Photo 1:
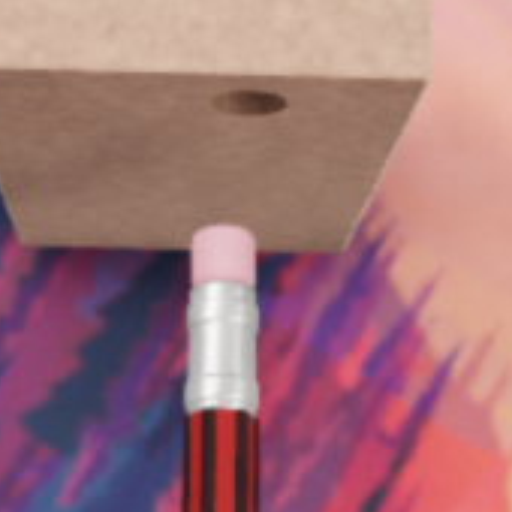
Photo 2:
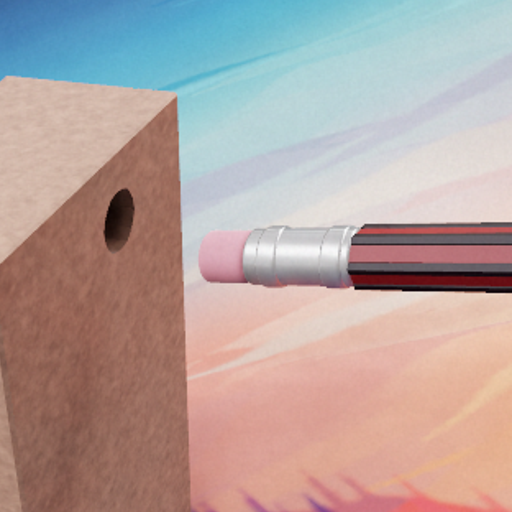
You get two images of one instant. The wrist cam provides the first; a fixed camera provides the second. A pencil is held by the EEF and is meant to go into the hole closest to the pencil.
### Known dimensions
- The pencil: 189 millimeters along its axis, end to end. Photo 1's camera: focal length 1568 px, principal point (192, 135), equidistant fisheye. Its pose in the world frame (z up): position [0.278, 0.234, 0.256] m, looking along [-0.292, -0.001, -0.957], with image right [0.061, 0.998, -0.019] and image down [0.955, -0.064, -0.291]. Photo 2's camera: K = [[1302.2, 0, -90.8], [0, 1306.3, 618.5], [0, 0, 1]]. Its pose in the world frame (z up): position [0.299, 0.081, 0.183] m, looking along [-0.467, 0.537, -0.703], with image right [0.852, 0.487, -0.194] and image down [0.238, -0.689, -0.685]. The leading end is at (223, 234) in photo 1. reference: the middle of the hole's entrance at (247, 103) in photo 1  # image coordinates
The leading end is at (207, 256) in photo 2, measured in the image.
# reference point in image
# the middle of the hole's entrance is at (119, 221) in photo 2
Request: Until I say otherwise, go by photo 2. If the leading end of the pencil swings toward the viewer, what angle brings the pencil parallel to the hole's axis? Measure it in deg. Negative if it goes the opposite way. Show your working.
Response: If it were straight, the pencil would be seen about 68° from end-on
It's seen about 63° from end-on
Its rear end leans 68 - 63 = 5° toward the viewer, so its leading end points away from the viewer
Answer: 5

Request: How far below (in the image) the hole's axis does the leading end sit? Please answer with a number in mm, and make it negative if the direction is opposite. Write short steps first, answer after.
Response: Leading end at (207, 256), hole at (119, 221)
Gap along the axis ≈ 15.4 mm
Pushed straight in, it lands at (111, 240)
Its miss has a component of 20.6 px toward the bottom of the picture
Scale that way ≈ 7.08 px/mm
Offset = 20.6 / 7.08 = 2.9 mm
Answer: 2.9

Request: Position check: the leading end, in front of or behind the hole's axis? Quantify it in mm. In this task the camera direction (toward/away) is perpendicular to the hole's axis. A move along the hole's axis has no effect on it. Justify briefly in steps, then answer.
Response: Photo 2: leading end at (207, 256), hole at (119, 221)
Photo 1: leading end at (223, 234), hole at (247, 103)
Let g be the gap along the axis, d the offset away from photo 2's camera, and s the offset downward in photo 2
s ≈ 2.9 mm
In photo 2 it looks 13.3 mm out along the axis: 0.9 g + 0.44 d = 13.3
In photo 1 it looks -2.6 mm across the axis (right is positive): 0.82 d - 0.57 s = -2.6
Solving: g = 15.3 mm, d = -1.2 mm
Answer: In front, 1.2 mm

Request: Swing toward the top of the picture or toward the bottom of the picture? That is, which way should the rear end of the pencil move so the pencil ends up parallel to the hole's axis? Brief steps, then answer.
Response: Leading end at (207, 256)
30 mm back along its center line: (420, 257)
If it were straight, that would be at (419, 291)
The difference has a component of 33.8 px toward the top of the picture
At about 8.16 px/mm, that's 33.8 / 8.16 = 4.1 mm
Its rear end leans asin(4.1 / 30) = 8° that way, so its leading end points toward the bottom of the picture
Answer: Down
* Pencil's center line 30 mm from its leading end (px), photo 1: (220, 487)
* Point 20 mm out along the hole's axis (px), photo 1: (245, 270)
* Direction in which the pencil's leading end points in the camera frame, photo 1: [0.02, -0.90, 0.44]
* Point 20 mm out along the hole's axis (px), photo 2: (245, 240)
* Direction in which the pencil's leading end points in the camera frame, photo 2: [-0.77, -0.17, 0.61]
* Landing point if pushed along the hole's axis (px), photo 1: (225, 107)

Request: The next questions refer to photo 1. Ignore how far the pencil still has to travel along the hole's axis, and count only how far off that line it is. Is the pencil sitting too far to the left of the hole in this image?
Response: Yes

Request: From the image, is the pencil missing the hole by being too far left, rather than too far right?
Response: Yes
